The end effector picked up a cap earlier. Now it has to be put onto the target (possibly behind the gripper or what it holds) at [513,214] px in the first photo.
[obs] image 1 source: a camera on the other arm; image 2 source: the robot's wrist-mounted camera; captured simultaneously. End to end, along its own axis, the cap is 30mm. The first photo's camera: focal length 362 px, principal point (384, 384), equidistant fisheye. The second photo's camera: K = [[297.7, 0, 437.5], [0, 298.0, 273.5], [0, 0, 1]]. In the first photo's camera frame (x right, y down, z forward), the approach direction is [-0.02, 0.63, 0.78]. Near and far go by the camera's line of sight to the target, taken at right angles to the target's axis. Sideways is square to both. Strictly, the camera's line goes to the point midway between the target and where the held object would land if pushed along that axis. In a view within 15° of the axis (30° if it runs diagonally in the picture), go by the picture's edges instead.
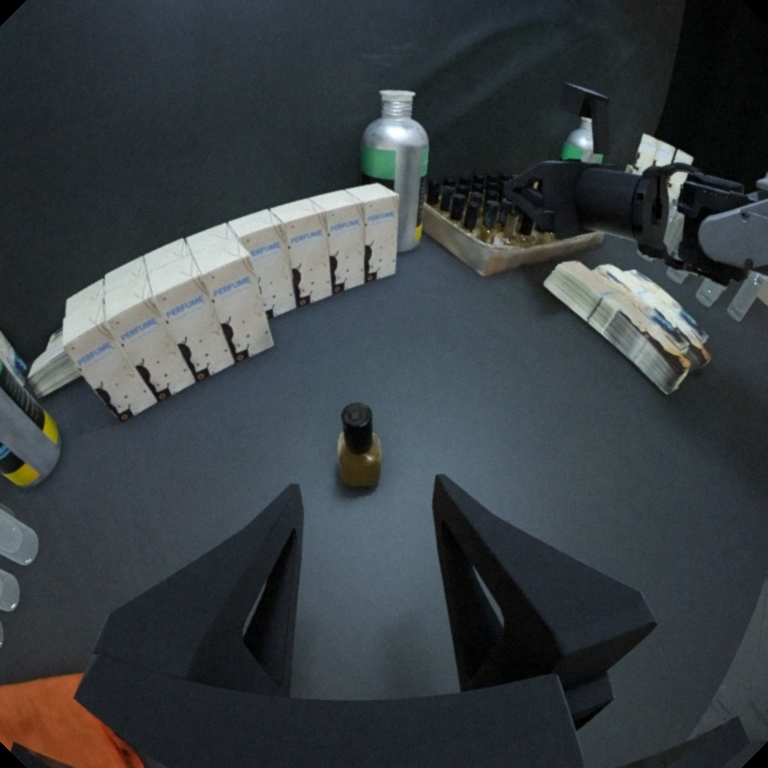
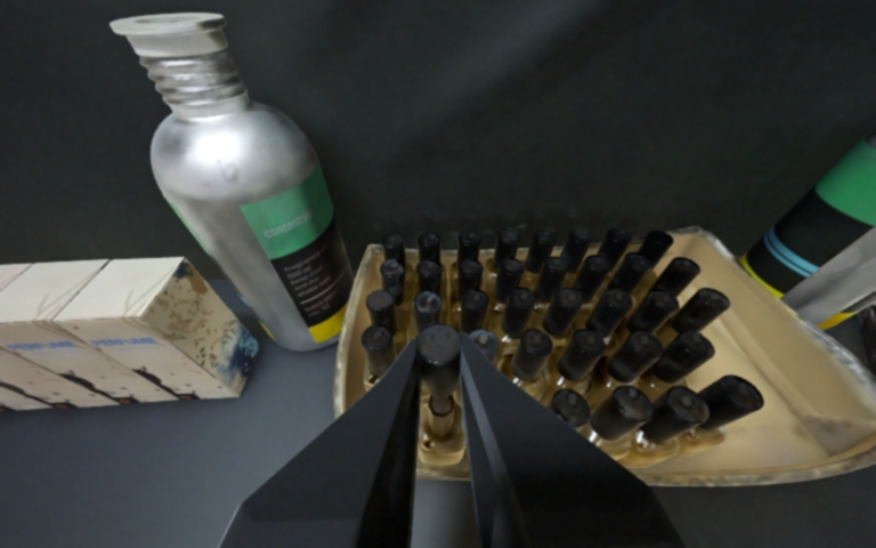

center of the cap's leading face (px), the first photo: (513, 200)
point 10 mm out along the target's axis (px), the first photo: (515, 206)
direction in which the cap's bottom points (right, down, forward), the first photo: [-0.01, 0.60, 0.80]
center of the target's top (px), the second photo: (441, 403)
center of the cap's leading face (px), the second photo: (440, 378)
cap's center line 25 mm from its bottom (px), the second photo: (439, 348)
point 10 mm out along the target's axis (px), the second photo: (441, 394)
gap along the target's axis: 15 mm
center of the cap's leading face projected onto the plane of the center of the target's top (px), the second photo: (440, 393)
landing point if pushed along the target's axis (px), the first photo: (510, 213)
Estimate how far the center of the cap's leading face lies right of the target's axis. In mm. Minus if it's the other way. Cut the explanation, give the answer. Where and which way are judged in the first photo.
-4
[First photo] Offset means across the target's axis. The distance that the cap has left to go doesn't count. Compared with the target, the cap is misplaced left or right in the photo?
Left
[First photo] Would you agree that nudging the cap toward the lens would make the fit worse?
No
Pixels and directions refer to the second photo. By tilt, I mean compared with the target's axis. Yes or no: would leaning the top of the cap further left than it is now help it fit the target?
no
